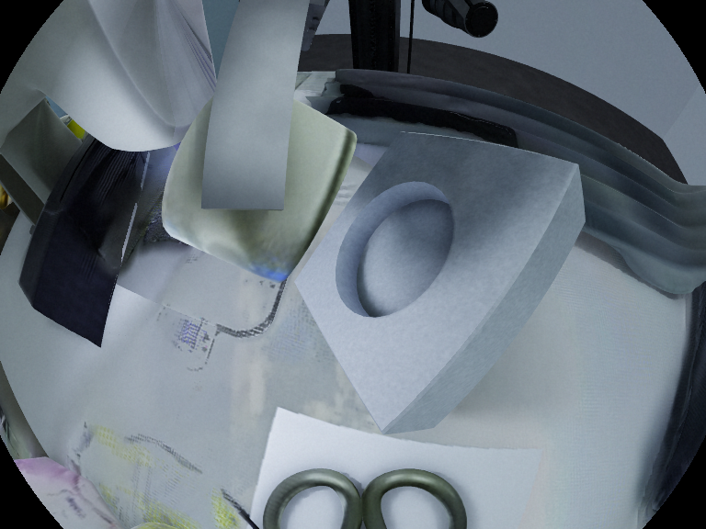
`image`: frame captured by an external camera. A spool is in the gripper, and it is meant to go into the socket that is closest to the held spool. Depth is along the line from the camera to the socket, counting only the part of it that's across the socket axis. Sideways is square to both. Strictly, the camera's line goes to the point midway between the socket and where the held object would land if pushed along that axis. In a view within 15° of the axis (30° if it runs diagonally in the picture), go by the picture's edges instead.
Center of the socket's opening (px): x=386, y=243
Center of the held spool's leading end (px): x=313, y=206
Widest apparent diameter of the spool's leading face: 169 px
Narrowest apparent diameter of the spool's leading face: 28 px
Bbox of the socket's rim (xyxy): [335, 181, 453, 317]
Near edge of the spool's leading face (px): x=326, y=221
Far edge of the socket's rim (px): x=352, y=221
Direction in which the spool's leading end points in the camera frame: [0.84, 0.39, 0.37]
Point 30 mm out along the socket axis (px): x=309, y=190
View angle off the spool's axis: 81.1°
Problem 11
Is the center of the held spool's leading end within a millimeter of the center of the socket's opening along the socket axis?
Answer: No
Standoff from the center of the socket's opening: 26.8 mm
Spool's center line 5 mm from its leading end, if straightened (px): x=297, y=196
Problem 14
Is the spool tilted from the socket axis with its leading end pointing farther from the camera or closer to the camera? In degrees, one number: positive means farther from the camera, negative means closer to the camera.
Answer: -14.2
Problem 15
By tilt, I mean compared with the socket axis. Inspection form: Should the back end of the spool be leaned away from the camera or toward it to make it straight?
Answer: The back end should be leaned 14.2° toward the camera.
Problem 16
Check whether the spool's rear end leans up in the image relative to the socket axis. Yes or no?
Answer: No
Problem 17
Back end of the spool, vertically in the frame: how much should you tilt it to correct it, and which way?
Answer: 6.3°, up
